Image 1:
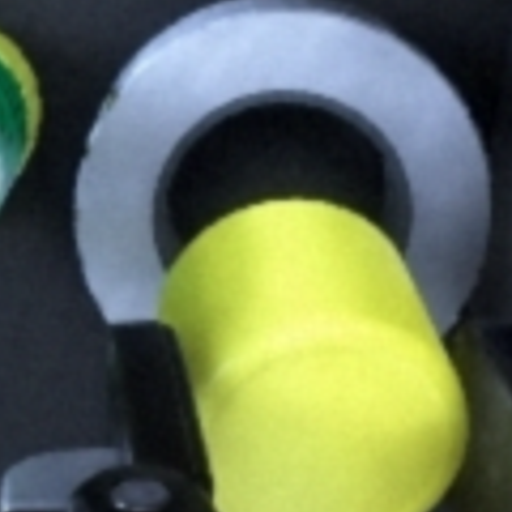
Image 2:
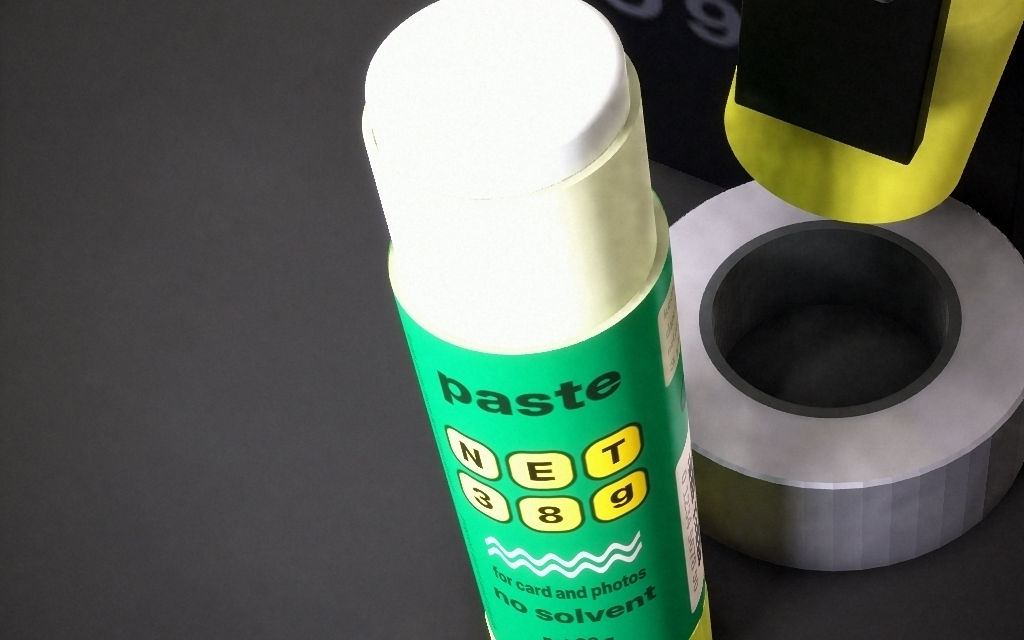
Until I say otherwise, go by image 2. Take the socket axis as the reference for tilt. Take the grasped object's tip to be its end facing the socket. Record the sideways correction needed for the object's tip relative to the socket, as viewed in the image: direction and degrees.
Right, 13°
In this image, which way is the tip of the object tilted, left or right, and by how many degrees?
Left, 13 degrees
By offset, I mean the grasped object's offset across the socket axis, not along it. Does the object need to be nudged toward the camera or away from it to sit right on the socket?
Away from it
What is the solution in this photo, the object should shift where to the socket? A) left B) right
A
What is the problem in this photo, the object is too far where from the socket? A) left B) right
B
